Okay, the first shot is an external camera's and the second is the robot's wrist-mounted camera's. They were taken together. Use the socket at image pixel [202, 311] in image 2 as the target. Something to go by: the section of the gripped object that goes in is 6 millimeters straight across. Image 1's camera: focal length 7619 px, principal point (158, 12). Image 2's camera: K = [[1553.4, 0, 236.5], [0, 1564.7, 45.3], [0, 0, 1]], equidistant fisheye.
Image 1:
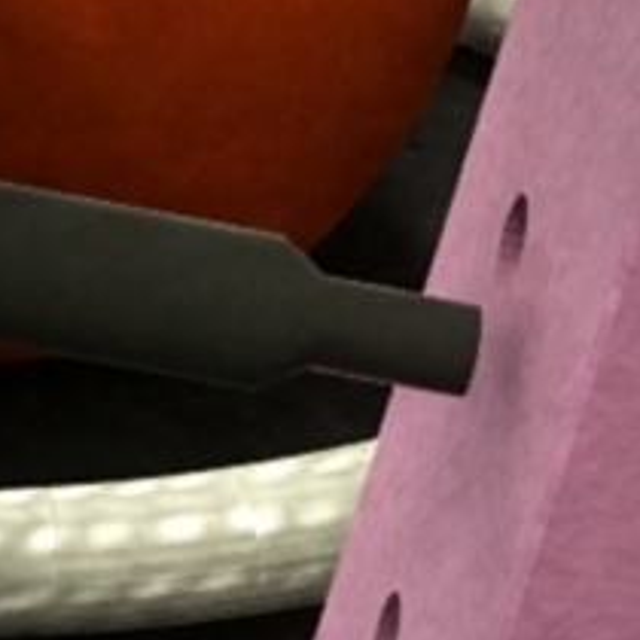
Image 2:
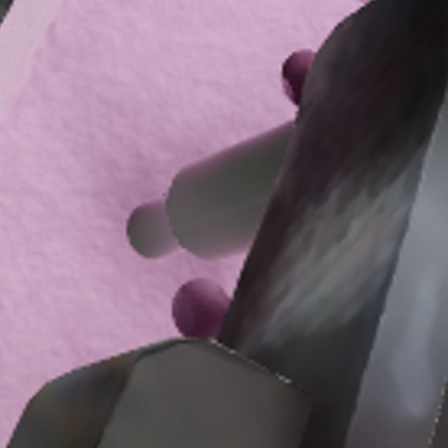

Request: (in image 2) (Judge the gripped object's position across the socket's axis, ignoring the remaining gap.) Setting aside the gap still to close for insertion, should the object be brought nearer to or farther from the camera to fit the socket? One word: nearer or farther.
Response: farther

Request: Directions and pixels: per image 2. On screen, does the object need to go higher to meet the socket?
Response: No

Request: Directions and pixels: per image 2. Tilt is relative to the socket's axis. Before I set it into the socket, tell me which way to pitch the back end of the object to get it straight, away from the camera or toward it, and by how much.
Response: Toward the camera by 4°

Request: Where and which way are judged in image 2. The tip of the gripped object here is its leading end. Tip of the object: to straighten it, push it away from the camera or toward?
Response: Away
